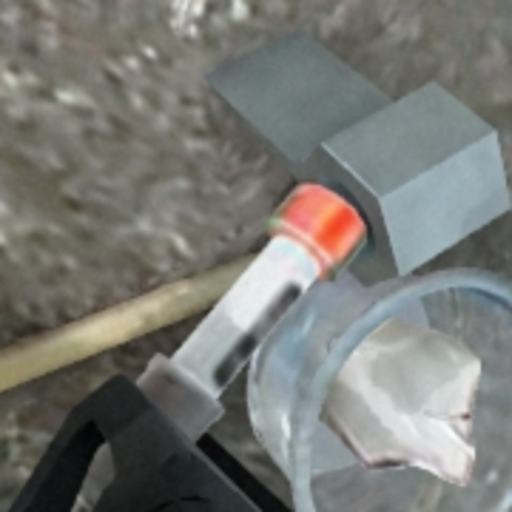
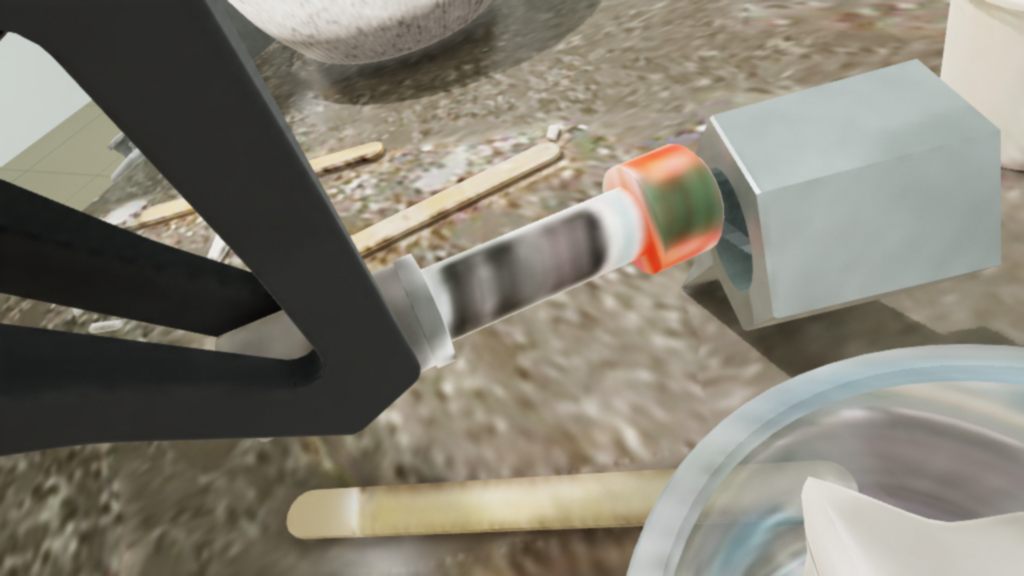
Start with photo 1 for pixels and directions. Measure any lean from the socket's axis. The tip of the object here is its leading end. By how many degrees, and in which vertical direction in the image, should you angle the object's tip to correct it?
18.7° down
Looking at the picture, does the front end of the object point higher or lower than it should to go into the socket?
higher
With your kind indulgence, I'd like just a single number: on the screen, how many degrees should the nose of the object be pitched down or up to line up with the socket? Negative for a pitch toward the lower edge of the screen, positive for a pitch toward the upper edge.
-18.7°
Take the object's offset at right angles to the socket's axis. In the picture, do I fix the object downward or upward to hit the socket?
Fix it downward in the picture.
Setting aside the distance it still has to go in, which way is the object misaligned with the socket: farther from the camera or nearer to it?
Nearer
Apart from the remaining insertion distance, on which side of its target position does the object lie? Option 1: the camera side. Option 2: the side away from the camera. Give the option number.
1
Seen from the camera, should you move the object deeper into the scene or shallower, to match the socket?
Deeper
